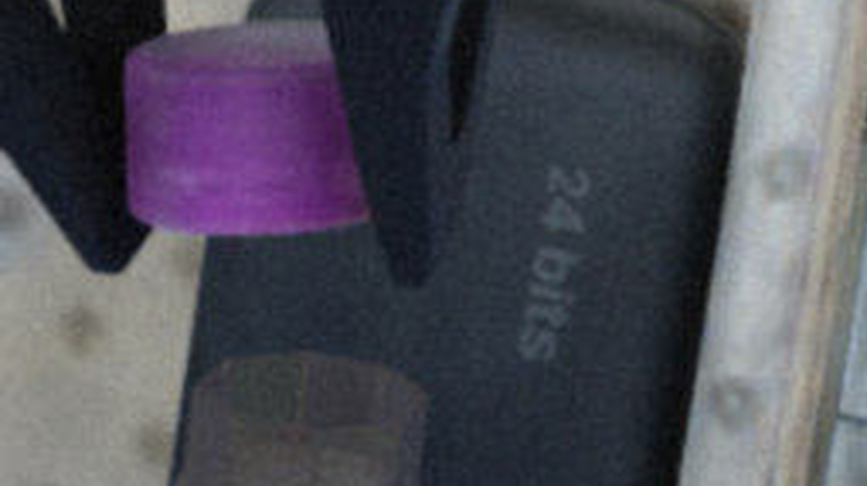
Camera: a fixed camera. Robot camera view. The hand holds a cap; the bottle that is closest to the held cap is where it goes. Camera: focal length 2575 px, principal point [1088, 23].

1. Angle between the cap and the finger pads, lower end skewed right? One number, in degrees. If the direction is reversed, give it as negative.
2
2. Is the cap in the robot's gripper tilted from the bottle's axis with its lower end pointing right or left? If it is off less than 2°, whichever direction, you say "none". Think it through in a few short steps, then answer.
Lower end at [279, 199]
10 mm back along its center line: [274, 107]
If it were straight, that would be at [290, 109]
The difference has a component of 15.8 px left
At about 9.88 px/mm, that's 15.8 / 9.88 = 1.6 mm
Its tail end leans asin(1.6 / 10) = 9° that way, so its lower end points right
Answer: right
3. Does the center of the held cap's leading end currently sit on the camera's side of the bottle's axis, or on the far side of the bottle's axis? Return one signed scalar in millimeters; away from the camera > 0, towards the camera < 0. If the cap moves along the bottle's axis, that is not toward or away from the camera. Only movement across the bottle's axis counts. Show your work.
Lower end at [279, 199], bottle at [312, 391]
Gap along the axis ≈ 21.8 mm
Pushed straight on, it lands at [257, 391]
Its miss has a component of 4.3 px towards the camera
Scale that way ≈ 3.36 px/mm
Offset = 4.3 / 3.36 = 1.3 mm
Answer: -1.3
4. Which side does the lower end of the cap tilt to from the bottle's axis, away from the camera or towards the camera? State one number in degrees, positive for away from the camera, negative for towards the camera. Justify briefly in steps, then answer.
If it were straight, the cap would be seen about 73° from end-on
It's seen about 76° from end-on
Its tail end leans 76 - 73 = 3° away from the camera, so its lower end points towards the camera
Answer: -3
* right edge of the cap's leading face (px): [425, 190]
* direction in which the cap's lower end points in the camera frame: [0.00, 0.98, 0.19]
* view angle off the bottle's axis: 69°
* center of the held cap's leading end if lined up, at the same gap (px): [335, 200]
